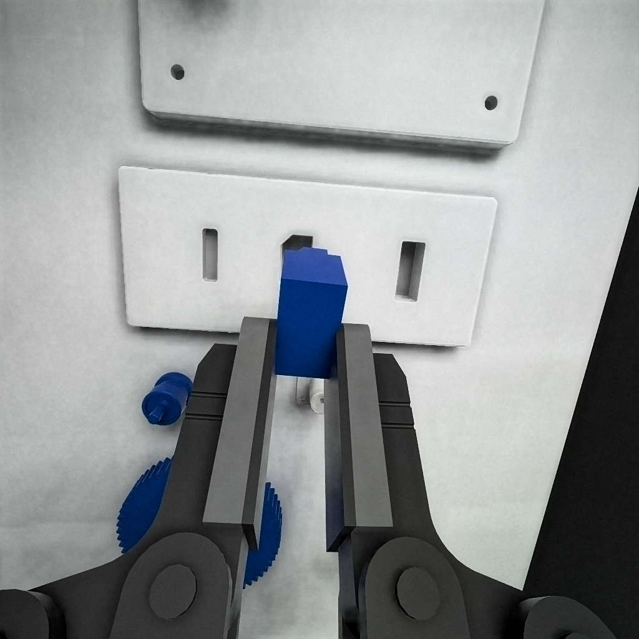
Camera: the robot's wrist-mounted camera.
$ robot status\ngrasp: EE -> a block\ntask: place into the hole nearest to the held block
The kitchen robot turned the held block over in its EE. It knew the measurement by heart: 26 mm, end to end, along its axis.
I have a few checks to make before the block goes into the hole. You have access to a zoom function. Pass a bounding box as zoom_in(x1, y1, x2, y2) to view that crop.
zoom_in(260, 200, 420, 360)
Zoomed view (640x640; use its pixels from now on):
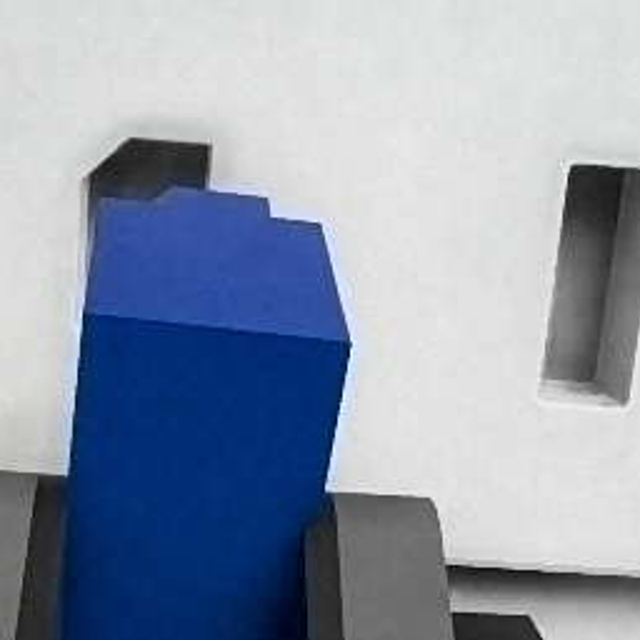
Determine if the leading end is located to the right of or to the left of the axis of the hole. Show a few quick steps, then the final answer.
Leading end at [187, 316], hole at [141, 259]
Gap along the axis ≈ 27.5 mm
Pushed straight in, it lands at [187, 259]
Its miss has a component of 46.2 px right
Scale that way ≈ 12.48 px/mm
Offset = 46.2 / 12.48 = 3.7 mm
Answer: Right
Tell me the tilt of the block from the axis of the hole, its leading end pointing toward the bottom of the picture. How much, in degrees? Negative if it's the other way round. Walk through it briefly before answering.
Leading end at [187, 316]
20 mm back along its center line: [189, 468]
If it were straight, that would be at [187, 383]
The difference has a component of 87.7 px toward the bottom of the picture
At about 19.29 px/mm, that's 87.7 / 19.29 = 4.5 mm
Its back end leans asin(4.5 / 20) = 13° that way, so its leading end points toward the top of the picture
Answer: -13
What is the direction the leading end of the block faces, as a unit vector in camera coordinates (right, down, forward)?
[-0.03, -0.48, 0.88]
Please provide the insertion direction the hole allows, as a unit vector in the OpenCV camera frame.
[-0.03, -0.27, 0.96]
